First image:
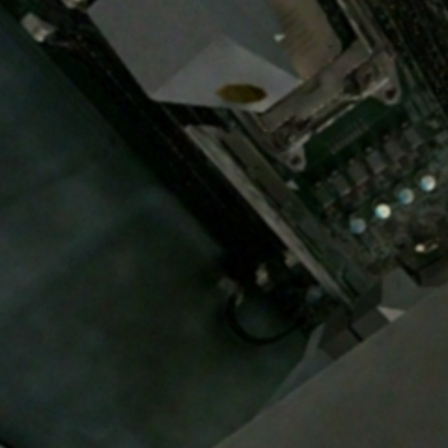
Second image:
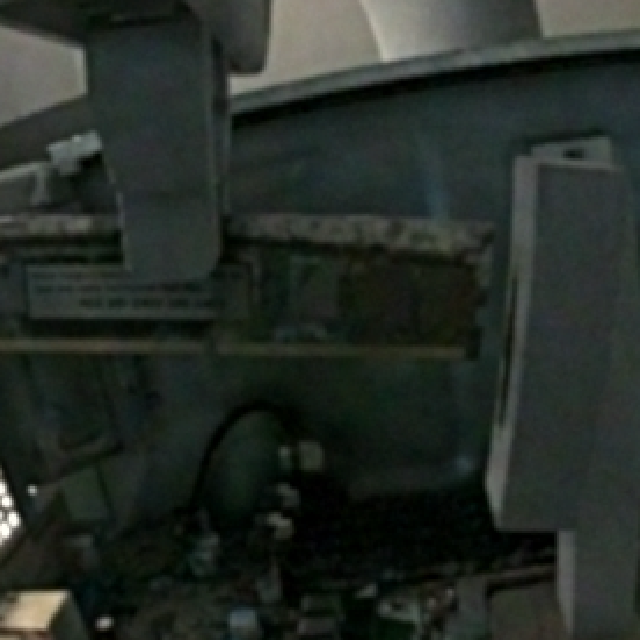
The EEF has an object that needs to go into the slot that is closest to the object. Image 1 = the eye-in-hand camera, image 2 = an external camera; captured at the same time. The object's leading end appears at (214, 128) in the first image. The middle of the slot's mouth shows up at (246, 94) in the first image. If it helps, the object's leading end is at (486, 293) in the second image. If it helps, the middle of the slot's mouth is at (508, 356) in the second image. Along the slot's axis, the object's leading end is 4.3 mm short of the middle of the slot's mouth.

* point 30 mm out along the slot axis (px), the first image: (306, 183)
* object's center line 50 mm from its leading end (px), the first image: (336, 267)
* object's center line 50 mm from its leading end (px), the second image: (261, 287)
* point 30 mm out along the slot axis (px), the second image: (370, 351)
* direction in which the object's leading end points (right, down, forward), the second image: [1.00, 0.02, -0.05]
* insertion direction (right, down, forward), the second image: [0.98, 0.03, -0.17]
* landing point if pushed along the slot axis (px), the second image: (504, 294)
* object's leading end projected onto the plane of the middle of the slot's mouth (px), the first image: (204, 114)
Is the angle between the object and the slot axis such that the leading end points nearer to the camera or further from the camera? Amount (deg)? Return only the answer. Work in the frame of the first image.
further, 4°
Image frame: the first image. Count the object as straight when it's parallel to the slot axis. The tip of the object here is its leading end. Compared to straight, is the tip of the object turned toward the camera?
No
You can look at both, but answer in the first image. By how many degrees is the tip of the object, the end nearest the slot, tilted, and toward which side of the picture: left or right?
6° to the left
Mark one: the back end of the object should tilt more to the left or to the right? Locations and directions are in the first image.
left
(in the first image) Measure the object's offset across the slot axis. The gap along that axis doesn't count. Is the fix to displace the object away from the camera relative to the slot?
Yes
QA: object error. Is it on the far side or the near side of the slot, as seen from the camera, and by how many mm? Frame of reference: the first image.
Near side, 7.8 mm
